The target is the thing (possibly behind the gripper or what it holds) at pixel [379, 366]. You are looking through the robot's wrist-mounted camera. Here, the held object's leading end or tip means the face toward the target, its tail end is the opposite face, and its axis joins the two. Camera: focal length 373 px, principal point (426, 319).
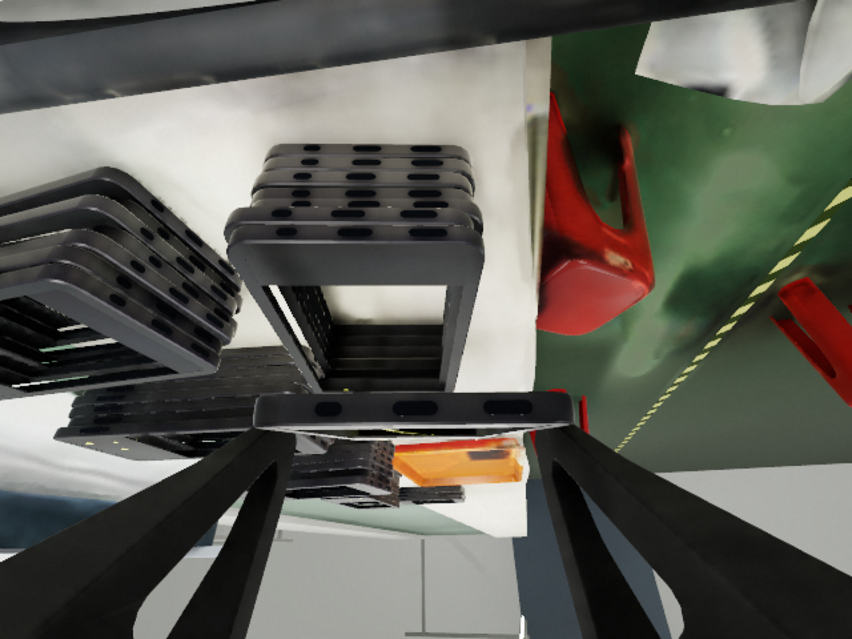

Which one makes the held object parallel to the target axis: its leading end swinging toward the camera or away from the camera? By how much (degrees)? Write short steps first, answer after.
If it were straight, the held object would be seen about 72° from end-on
It's seen about 85° from end-on
Its tail end leans 85 - 72 = 13° away from the camera, so its leading end points toward the camera
So: Away, 13°
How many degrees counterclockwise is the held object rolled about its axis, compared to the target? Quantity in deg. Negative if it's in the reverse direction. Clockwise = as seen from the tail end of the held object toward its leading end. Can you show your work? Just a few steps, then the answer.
Across its leading end, its midline runs from (330, 416) to (503, 414)
Matched to the target, that would run from (330, 416) to (502, 414)
So it's rolled about 0°
So: 0
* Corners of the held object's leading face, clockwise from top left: (248, 387), (578, 384), (476, 425), (358, 426)
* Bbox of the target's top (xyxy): [213, 240, 491, 420]
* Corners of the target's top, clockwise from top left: (213, 240), (491, 241), (448, 419), (330, 420)
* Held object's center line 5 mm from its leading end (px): (417, 427)
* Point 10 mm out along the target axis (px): (377, 387)
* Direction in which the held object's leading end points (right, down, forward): [-0.01, -0.95, 0.32]
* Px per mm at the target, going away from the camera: 0.9
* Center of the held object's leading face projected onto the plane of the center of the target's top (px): (416, 367)
